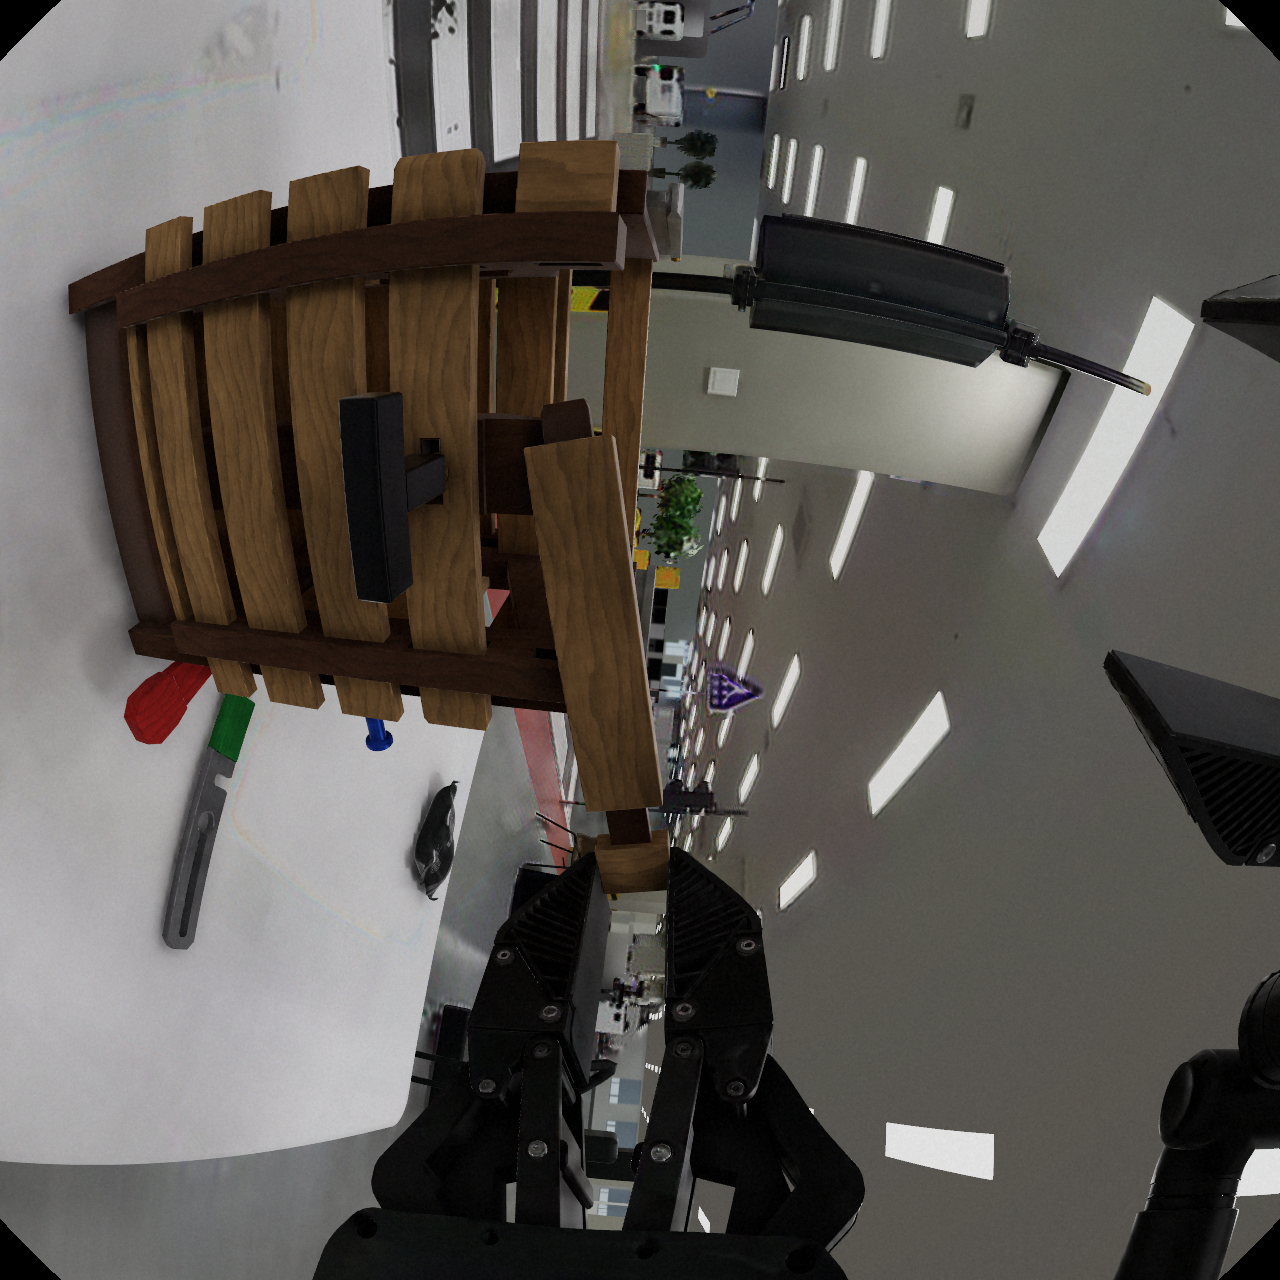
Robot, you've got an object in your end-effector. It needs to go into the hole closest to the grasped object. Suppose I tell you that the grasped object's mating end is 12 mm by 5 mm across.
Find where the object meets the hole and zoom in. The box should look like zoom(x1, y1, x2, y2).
zoom(380, 160, 800, 580)
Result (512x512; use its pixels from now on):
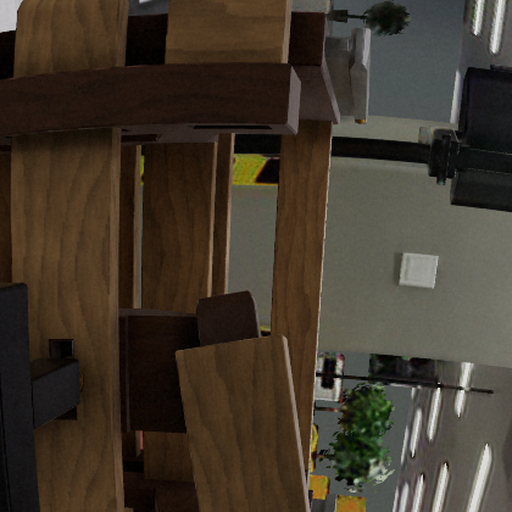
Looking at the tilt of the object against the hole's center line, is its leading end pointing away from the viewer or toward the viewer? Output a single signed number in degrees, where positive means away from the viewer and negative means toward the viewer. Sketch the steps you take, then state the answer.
If it were straight, the object would be seen about 97° from end-on
It's seen about 82° from end-on
Its tail end leans 97 - 82 = 15° toward the viewer, so its leading end points away from the viewer
Final answer: 15
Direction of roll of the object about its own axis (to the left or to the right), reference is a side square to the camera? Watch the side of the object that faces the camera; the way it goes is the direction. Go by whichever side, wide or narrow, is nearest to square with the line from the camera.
Left
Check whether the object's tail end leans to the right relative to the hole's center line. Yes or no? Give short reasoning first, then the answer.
Leading end at (224, 295)
30 mm back along its center line: (244, 437)
If it were straight, that would be at (221, 432)
The difference has a component of 23.1 px to the right
At about 4.72 px/mm, that's 23.1 / 4.72 = 4.9 mm
Its tail end leans asin(4.9 / 30) = 9° that way, so its leading end points to the left
Final answer: Yes
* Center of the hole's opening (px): (229, 127)
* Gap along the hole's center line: 34.5 mm
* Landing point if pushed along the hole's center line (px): (232, 129)
